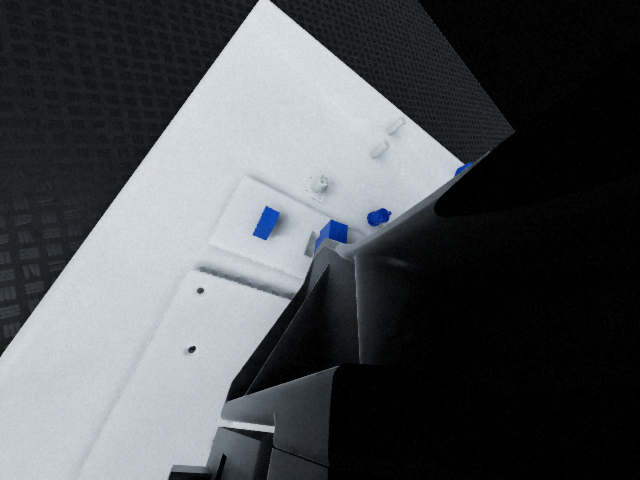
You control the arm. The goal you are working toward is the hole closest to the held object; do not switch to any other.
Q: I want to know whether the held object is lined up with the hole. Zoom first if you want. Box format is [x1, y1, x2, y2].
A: [290, 200, 390, 300]
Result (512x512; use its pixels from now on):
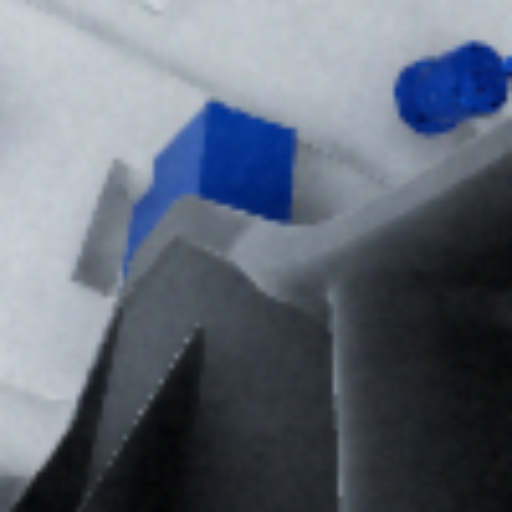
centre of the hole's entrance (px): [125, 231]
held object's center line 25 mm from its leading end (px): [239, 199]
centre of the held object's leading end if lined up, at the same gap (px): [138, 226]
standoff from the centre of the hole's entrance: 5 mm
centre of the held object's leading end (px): [153, 268]
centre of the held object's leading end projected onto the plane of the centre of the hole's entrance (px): [138, 271]
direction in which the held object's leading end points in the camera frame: [-0.39, 0.37, 0.84]
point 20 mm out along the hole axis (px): [187, 210]

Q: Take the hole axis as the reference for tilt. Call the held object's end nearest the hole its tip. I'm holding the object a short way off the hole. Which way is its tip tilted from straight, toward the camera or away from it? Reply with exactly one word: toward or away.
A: toward

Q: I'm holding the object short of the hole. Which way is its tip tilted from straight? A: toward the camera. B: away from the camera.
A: A

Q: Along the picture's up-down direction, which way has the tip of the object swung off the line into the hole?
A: Downward

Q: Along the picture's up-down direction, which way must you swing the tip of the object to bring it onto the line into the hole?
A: Upward
